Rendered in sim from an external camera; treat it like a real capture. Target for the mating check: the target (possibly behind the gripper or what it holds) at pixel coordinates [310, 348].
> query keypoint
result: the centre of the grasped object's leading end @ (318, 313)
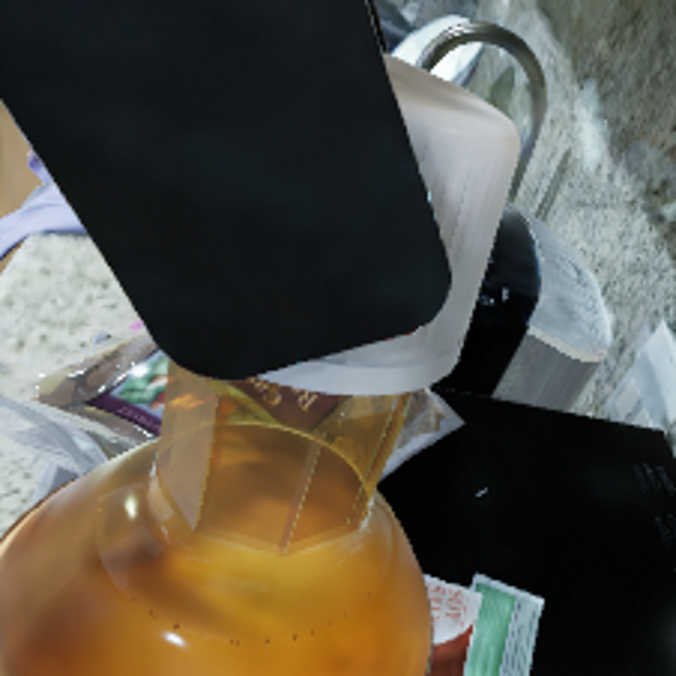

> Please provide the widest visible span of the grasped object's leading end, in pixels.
316 px

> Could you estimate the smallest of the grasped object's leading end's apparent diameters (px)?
133 px

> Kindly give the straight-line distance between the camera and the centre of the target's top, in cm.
8.1 cm

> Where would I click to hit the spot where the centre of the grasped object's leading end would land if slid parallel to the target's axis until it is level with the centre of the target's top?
(309, 345)

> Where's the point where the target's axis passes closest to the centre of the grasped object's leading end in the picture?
(318, 317)

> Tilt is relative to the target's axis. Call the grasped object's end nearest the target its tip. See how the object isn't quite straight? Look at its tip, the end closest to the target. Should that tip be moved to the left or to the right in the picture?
Left

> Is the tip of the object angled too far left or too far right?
Too far right

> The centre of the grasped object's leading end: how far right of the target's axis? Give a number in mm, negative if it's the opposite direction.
-0.1

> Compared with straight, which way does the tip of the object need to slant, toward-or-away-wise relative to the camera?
Away from the camera
